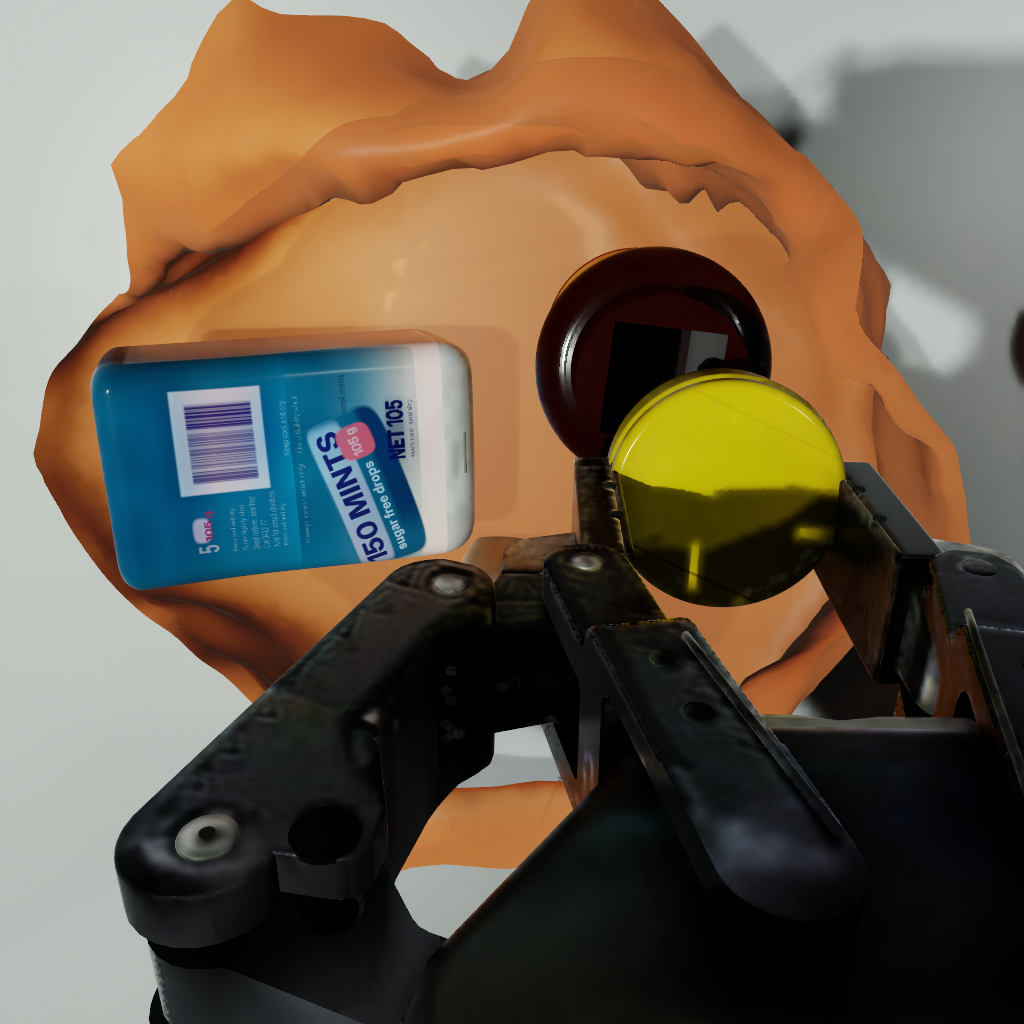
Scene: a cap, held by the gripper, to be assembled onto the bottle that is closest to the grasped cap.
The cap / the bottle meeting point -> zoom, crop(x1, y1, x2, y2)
crop(500, 240, 1010, 750)
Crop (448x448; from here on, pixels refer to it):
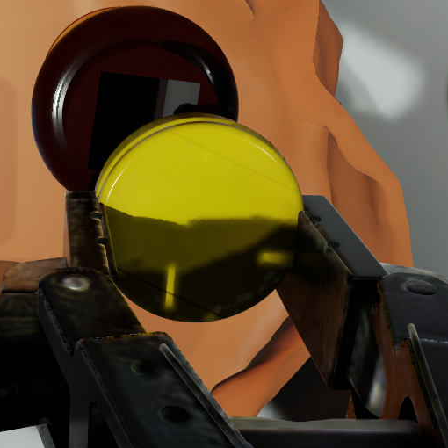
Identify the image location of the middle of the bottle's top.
x=143, y=126
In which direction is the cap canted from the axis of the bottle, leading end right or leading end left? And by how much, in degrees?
0.0 degrees
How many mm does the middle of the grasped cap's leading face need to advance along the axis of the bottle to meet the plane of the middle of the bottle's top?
Can't tell exactly when looking along the axis: probably 0 to 16 mm. A side view would settle it.
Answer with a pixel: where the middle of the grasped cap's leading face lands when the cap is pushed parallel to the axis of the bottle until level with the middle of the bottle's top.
x=183, y=200
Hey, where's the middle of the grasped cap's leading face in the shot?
x=188, y=208
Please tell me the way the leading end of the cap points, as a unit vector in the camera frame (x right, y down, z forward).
[0.06, -0.28, 0.96]
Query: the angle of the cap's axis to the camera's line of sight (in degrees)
16.4 degrees
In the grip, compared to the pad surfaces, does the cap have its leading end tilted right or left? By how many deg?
Right, 2.4 degrees
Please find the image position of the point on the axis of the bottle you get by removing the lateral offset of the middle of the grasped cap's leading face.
x=146, y=132
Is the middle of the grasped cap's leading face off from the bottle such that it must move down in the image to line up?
No
